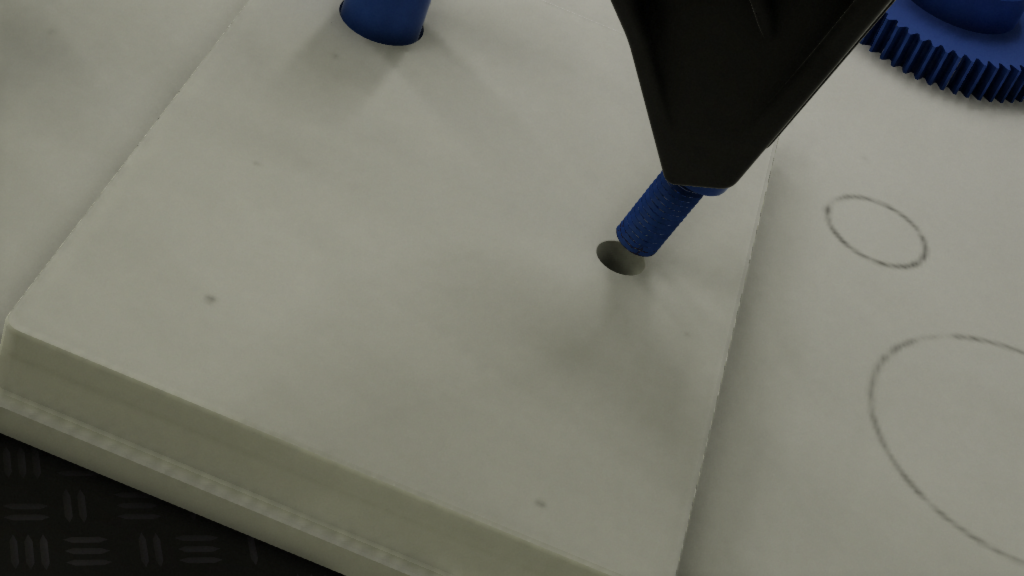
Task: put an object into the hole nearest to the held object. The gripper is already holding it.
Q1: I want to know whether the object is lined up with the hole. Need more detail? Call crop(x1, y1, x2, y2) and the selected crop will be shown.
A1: crop(540, 100, 740, 300)
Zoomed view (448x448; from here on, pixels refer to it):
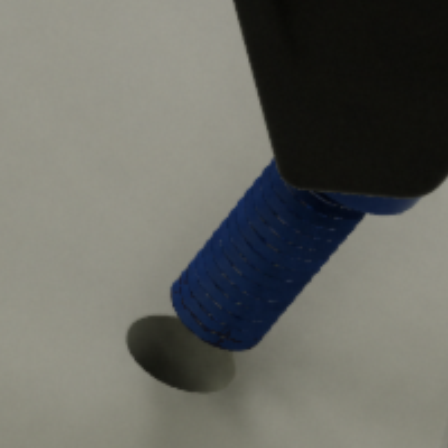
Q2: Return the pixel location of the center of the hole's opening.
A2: [181, 352]
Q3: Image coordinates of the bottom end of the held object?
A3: [216, 313]
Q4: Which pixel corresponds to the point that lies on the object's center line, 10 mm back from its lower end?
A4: [280, 233]
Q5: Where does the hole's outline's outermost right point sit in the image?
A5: [234, 376]
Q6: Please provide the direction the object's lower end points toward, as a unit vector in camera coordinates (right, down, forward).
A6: [-0.46, 0.59, 0.66]
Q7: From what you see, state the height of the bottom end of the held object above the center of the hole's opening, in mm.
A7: 4
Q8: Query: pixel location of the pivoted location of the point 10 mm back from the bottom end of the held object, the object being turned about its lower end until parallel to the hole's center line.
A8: [260, 216]
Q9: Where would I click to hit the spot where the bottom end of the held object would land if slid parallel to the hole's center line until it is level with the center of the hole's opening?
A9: [199, 349]
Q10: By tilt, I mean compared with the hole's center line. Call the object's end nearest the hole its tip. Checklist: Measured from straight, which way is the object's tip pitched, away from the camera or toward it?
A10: The tip is pitched 4° away from the camera.
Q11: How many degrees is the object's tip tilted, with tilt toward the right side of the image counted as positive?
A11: -11°
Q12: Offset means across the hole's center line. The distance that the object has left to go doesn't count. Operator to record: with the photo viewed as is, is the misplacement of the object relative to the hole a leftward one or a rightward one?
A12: Rightward
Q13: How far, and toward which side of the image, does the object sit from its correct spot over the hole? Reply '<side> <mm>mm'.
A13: right 1mm
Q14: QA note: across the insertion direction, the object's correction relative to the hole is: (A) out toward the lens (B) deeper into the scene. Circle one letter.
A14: A
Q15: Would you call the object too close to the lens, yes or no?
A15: No
